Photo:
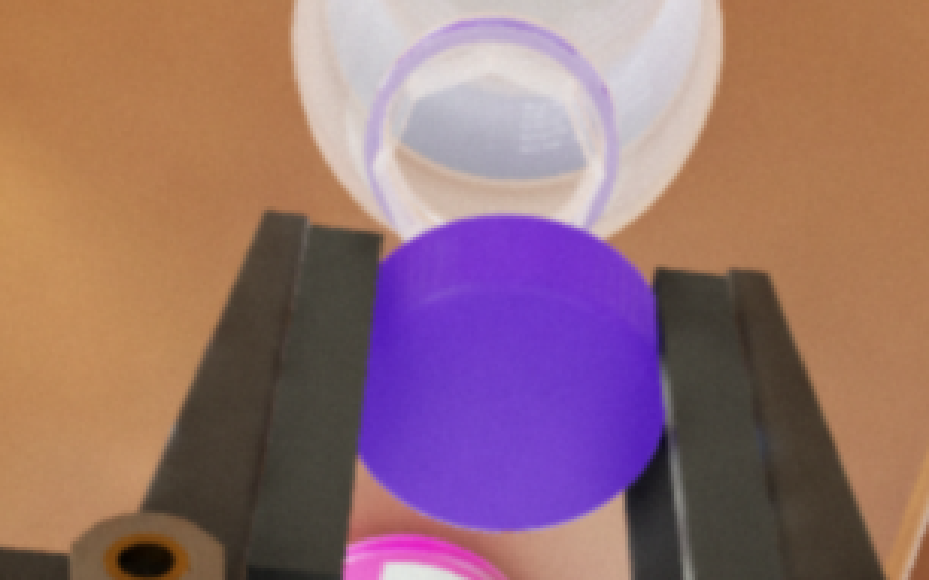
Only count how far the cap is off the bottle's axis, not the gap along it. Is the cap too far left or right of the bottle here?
right
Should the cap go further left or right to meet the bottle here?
left
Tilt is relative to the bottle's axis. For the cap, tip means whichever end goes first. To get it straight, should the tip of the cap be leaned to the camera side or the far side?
Lean it 15° to the far side.
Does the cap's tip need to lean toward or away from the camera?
It needs to lean away from the camera.
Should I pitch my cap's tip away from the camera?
Yes.
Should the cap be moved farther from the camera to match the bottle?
No
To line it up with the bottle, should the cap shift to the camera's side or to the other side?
the camera's side
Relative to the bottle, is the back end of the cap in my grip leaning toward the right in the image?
Yes
